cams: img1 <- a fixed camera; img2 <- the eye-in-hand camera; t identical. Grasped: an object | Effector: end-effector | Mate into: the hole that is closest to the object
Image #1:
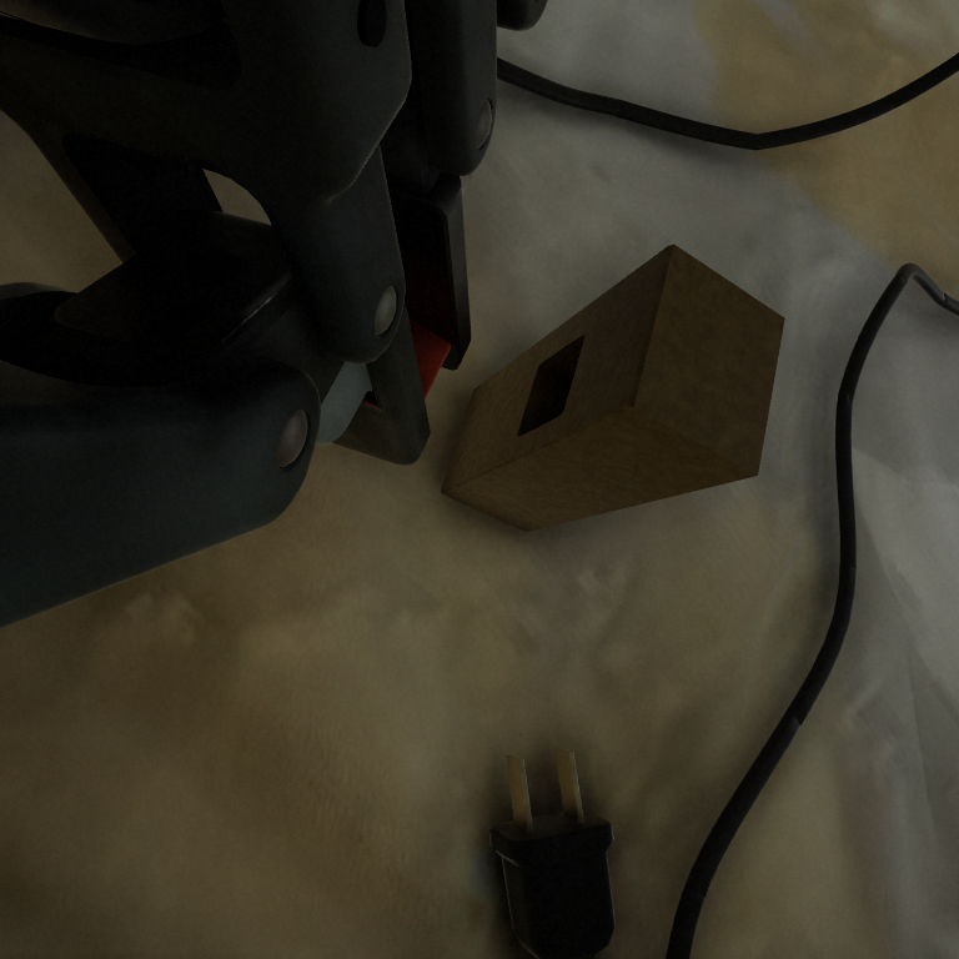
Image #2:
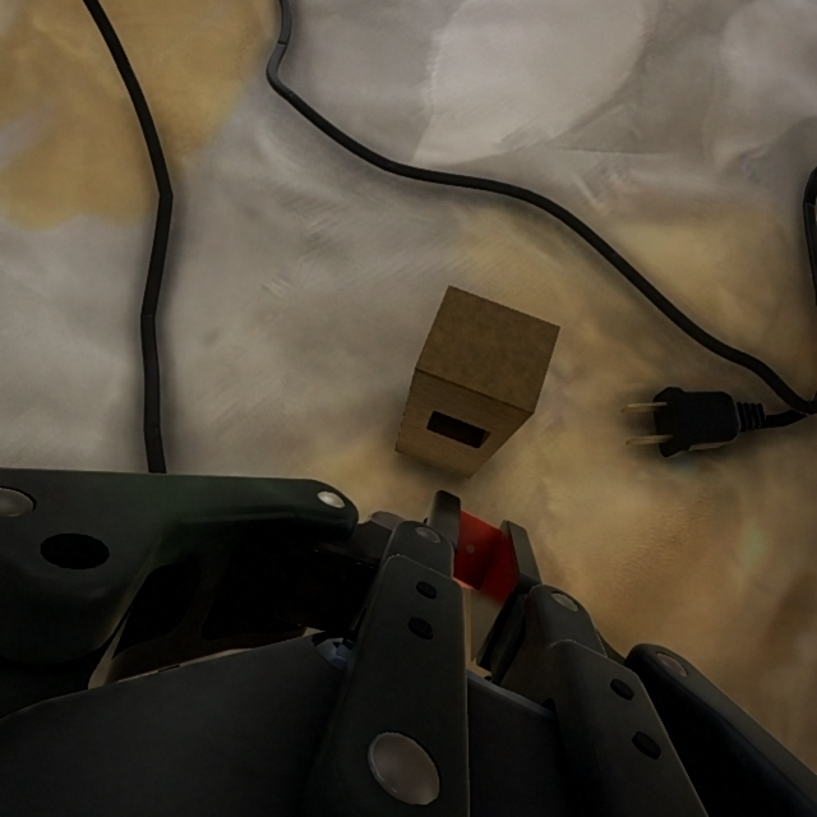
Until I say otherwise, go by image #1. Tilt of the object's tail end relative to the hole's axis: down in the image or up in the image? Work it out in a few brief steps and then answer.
Leading end at (422, 388)
10 mm back along its center line: (370, 358)
If it were straight, that would be at (369, 362)
The difference has a component of 3.6 px up in the image
At about 6.01 px/mm, that's 3.6 / 6.01 = 0.6 mm
Its tail end leans asin(0.6 / 10) = 3° that way, so its leading end points down in the image
Final answer: up

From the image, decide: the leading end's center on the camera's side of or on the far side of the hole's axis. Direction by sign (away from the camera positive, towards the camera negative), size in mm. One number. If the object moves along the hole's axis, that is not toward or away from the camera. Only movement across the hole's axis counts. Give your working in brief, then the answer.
Image #1: leading end at (422, 388), hole at (549, 387)
Image #2: leading end at (470, 520), hole at (457, 430)
Let g be the gap along the axis, d the offset away from image #1's camera, and s the offset downward in image #1
s ≈ 10.6 mm
In image #1 it looks 19.1 mm out along the axis: 0.93 g + 0.36 d - 0.02 s = 19.1
In image #2 it looks 11.6 mm across the axis (right is positive): -0.53 d + 0.85 s = 11.6
Solving: g = 22.7 mm, d = -4.9 mm
Final answer: -4.9

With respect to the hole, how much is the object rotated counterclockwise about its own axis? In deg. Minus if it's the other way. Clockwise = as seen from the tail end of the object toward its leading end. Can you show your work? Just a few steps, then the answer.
Across its leading end, its midline runs from (401, 429) to (442, 348)
Matched to the hole, that would run from (404, 427) to (439, 351)
So it's rolled about 11° clockwise
Final answer: -11

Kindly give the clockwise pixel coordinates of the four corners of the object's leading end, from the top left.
(430, 357), (457, 338), (413, 425), (391, 433)

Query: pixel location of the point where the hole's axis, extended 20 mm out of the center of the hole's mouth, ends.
(457, 337)

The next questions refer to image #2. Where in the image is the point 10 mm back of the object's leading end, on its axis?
(456, 555)

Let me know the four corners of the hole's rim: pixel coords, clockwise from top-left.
(433, 410), (492, 432), (478, 449), (425, 428)

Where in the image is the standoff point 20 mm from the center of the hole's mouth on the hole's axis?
(433, 495)

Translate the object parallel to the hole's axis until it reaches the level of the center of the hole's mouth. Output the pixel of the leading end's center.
(494, 446)

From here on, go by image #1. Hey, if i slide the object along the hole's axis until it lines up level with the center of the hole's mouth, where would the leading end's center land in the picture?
(532, 443)

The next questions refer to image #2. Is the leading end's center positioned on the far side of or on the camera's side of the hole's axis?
far side
